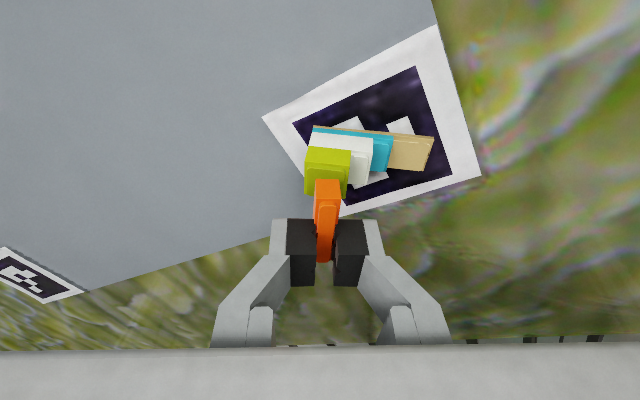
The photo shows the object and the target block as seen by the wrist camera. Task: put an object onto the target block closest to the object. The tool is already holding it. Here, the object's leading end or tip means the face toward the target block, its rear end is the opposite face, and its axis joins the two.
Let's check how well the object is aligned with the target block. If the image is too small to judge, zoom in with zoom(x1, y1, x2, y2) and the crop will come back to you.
zoom(270, 150, 380, 260)
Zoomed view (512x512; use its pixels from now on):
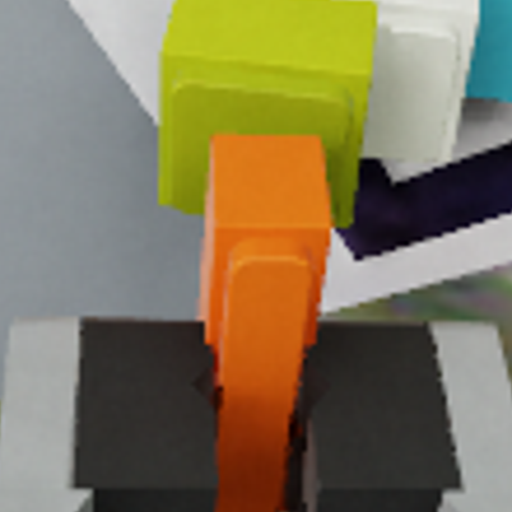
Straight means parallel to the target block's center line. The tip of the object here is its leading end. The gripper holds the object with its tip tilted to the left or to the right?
The tip is tilted to the left.
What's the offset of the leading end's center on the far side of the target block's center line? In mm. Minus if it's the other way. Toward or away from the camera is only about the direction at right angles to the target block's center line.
+8.9
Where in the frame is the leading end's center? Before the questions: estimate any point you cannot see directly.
[249, 292]
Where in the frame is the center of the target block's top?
[256, 160]
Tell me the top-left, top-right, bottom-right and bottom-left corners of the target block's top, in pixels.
[168, 77], [356, 99], [338, 236], [165, 215]
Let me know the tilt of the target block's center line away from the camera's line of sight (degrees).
41.0
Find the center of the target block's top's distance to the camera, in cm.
10.9 cm
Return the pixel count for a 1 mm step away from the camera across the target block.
9.9
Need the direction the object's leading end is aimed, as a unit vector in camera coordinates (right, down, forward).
[-0.04, -0.68, 0.73]
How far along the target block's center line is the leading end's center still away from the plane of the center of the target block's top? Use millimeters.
5.4 mm
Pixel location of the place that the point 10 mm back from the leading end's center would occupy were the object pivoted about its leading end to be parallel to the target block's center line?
[233, 389]
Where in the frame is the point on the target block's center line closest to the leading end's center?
[248, 207]
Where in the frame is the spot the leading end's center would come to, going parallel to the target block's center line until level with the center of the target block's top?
[257, 244]
